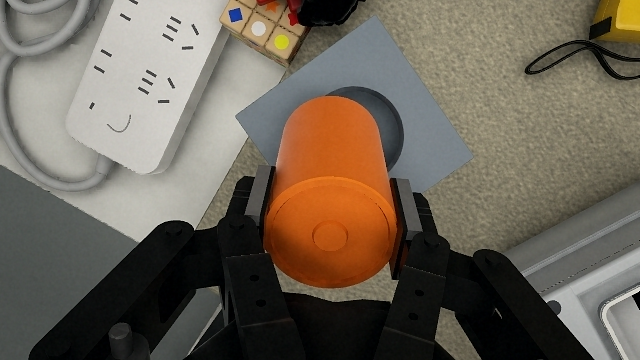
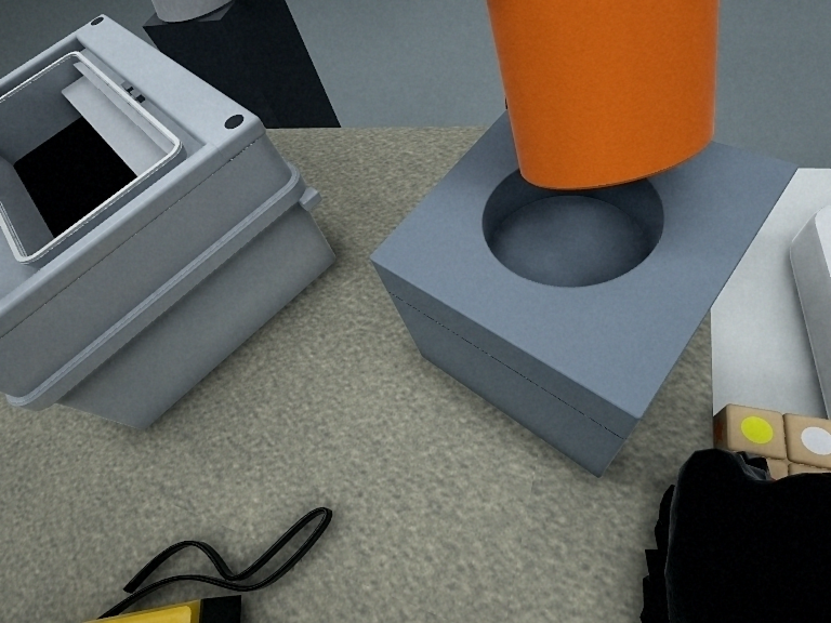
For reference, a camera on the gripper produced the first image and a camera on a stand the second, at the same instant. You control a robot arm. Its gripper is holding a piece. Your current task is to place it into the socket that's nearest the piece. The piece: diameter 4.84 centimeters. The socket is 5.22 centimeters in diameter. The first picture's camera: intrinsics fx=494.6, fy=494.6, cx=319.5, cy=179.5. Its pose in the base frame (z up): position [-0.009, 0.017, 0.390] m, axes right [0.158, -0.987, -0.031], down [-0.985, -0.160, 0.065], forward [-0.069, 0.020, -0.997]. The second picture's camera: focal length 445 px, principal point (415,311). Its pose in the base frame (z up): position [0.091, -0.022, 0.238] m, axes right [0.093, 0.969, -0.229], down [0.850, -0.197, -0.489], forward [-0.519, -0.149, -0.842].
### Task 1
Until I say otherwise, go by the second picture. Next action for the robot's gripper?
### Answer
Tilt the piece's back end 13° right and 22° to the near side, pivoting on its leading end. Move the piece 8.8 mm left and 8.7 mm to the near side. Then slide it straight in.
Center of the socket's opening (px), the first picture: (353,136)
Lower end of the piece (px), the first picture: (331,141)
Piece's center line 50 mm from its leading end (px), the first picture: (330,193)
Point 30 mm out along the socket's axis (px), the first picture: (356,134)
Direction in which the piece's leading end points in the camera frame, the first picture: [0.02, -0.49, 0.87]
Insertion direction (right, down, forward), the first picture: [0.03, -0.07, 1.00]
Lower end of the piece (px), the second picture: (609,151)
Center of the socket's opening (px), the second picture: (568,214)
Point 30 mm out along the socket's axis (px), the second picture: (575,133)
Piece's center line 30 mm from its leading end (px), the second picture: (598,29)
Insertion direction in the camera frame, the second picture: [0.23, 0.49, 0.84]
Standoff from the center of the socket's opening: 16.8 mm
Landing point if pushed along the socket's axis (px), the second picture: (601,194)
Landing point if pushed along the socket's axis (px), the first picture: (331,142)
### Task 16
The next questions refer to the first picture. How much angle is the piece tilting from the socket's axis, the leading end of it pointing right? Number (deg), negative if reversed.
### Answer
0
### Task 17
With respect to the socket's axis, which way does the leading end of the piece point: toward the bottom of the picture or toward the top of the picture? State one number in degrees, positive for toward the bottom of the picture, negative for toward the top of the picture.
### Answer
-25
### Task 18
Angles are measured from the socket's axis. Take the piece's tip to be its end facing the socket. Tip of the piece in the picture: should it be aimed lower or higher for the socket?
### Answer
lower
